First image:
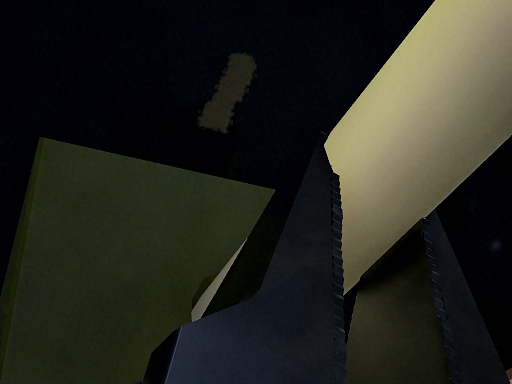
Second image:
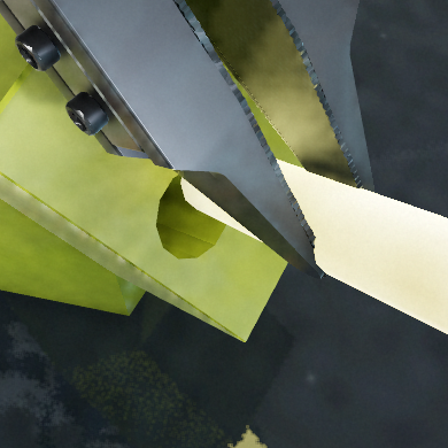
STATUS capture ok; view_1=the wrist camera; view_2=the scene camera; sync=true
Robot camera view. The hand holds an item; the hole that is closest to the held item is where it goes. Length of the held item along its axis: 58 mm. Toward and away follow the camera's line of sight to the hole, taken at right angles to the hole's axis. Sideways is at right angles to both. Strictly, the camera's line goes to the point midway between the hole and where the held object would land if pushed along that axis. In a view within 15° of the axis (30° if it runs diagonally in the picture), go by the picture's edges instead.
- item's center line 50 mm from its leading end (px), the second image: (435, 269)
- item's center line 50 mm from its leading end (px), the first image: (478, 62)
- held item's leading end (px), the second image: (211, 175)
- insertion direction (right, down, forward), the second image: [-0.66, -0.14, 0.74]
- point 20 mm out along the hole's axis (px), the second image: (265, 237)
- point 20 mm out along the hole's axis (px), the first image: (301, 241)
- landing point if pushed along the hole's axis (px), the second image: (187, 168)
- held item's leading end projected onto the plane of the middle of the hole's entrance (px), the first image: (217, 355)
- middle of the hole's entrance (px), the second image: (194, 212)
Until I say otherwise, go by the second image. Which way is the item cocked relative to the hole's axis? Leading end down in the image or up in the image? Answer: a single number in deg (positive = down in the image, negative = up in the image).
-5
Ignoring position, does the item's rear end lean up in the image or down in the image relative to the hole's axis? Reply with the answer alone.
down
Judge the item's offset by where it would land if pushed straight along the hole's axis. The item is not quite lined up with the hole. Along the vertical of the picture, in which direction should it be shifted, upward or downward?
Downward
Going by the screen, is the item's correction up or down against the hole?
The correction is down on the screen.
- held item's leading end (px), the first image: (234, 330)
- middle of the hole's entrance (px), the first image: (246, 318)
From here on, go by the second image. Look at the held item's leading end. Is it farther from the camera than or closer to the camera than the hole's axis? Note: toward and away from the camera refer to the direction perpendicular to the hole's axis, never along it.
closer
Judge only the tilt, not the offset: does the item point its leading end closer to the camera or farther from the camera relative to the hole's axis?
farther
